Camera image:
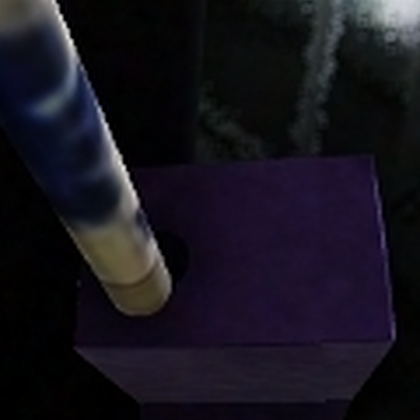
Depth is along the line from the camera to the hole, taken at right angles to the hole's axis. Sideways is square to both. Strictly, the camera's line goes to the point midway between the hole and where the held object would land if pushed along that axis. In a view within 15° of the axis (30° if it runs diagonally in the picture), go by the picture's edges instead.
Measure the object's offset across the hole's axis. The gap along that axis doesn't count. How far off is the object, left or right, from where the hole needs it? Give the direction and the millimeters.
3.6 mm left
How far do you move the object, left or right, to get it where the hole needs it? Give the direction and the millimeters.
3.6 mm right
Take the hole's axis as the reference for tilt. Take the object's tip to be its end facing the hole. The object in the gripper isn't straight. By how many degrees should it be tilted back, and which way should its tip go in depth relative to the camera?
5°, tip away from the camera
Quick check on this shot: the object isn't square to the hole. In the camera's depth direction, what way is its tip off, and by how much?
Toward the camera, 5°
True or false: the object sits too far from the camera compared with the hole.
False
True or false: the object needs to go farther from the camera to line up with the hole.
True
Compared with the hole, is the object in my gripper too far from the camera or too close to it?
It's too close to the camera.
